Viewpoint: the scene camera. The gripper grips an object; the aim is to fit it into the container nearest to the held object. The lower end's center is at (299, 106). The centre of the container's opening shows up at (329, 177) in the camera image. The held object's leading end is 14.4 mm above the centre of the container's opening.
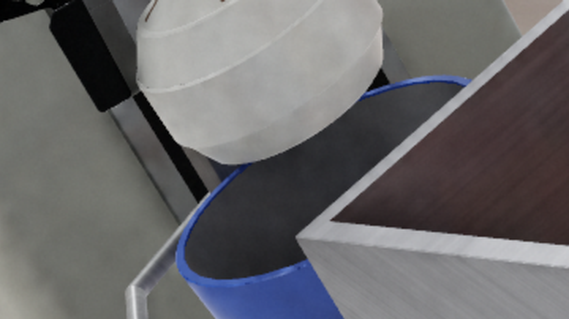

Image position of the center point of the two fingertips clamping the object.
(242, 19)

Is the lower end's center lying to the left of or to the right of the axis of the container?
Right

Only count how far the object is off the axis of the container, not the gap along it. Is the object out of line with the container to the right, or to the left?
right

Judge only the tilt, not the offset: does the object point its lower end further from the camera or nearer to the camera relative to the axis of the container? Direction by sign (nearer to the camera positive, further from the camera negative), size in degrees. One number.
0

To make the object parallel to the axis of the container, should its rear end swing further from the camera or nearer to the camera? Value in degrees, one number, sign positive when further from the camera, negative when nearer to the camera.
0

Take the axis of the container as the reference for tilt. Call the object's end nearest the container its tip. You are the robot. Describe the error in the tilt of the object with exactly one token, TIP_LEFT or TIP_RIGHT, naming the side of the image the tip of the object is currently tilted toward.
TIP_RIGHT

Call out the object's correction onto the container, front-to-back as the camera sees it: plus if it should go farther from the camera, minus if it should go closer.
-2 mm

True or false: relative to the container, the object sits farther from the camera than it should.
True

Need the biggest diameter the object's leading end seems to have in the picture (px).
202 px

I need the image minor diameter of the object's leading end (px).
69 px

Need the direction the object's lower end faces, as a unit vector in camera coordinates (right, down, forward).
[0.50, 0.77, 0.39]

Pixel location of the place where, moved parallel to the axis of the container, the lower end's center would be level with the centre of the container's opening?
(335, 168)

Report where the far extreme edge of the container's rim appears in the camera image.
(300, 127)
